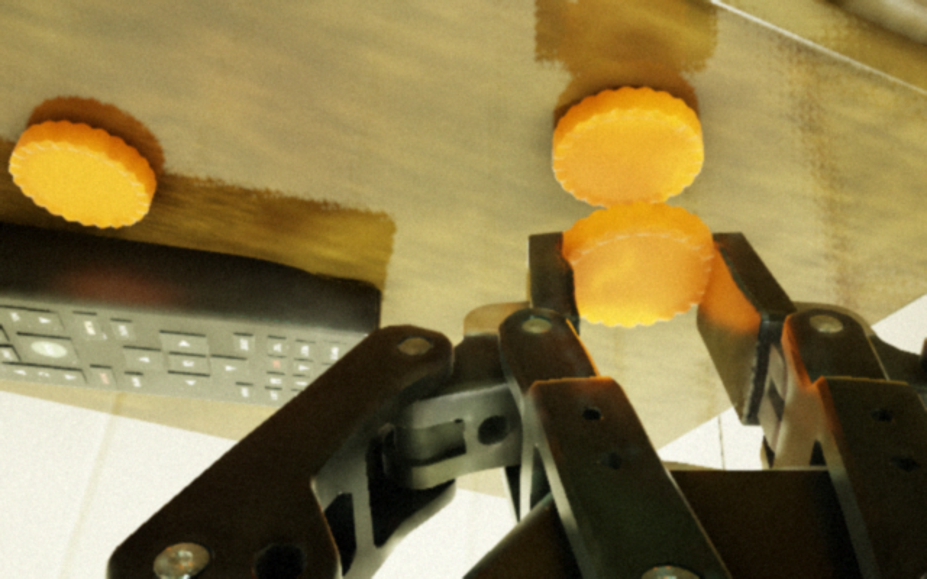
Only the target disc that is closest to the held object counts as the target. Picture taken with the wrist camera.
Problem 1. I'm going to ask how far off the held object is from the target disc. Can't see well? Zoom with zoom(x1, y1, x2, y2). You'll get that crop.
zoom(490, 0, 820, 330)
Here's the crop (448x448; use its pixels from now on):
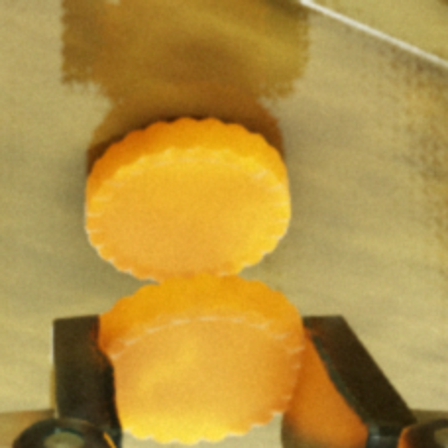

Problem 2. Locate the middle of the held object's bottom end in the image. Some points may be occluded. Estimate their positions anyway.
(193,345)

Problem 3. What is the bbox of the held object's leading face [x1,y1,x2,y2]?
[85, 271, 303, 410]

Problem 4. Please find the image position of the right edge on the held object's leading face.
(303,333)

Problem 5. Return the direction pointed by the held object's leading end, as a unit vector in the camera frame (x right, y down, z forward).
[0.01, -0.79, 0.61]

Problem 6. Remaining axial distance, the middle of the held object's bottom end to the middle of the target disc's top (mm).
22.7 mm

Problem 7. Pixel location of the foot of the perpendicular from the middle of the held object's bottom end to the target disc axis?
(192,338)

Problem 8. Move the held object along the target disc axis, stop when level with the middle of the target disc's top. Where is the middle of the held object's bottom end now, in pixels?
(187,229)

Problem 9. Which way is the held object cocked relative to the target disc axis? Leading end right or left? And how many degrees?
Left, 4 degrees

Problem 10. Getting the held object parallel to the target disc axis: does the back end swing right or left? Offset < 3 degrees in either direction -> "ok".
Left

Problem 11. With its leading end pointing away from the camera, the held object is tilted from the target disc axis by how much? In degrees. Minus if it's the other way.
4

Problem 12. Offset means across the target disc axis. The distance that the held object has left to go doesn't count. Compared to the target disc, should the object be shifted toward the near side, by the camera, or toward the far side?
Toward the near side, 1.8 mm.

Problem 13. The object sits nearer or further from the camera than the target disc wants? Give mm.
Further, 1.8 mm.
